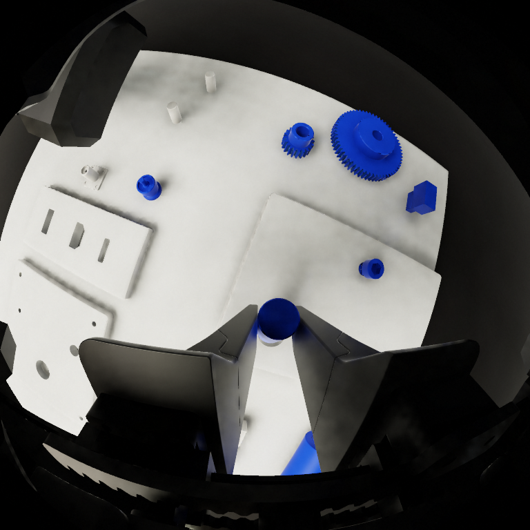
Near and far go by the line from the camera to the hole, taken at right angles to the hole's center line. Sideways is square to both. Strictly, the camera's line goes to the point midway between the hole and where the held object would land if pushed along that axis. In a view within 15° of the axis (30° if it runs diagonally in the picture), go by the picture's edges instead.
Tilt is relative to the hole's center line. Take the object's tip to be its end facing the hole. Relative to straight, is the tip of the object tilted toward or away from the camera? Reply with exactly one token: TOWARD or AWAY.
AWAY

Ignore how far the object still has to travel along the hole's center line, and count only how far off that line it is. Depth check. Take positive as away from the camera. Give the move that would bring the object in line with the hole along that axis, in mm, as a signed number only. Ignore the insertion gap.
+5

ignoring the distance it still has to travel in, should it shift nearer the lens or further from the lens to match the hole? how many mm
further from the lens, 5 mm
